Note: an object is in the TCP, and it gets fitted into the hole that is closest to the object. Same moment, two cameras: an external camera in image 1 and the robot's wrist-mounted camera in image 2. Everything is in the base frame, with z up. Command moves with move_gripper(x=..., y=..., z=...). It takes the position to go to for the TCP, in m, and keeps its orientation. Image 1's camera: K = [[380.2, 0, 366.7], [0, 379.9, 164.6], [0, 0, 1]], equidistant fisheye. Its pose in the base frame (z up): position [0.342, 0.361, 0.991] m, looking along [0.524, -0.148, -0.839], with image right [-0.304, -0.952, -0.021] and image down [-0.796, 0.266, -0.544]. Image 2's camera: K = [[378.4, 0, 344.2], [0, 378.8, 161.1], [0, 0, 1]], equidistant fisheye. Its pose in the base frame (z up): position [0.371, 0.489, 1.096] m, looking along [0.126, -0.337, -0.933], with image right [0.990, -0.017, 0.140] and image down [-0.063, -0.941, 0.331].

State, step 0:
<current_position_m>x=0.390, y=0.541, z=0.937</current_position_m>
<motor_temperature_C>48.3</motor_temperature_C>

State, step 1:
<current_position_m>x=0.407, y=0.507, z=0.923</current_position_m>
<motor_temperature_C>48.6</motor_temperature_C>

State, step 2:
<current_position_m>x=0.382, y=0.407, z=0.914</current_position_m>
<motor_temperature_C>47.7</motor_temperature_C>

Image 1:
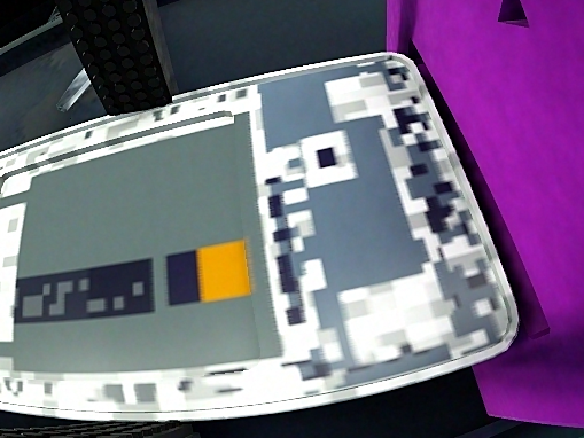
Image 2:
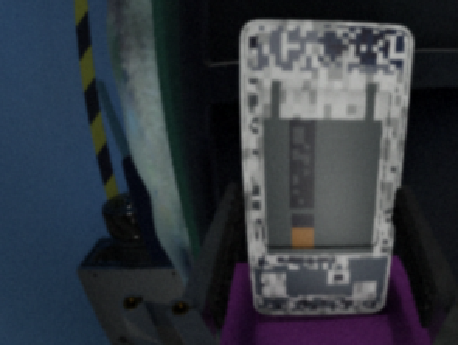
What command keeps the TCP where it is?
move_gripper(x=0.382, y=0.407, z=0.914)
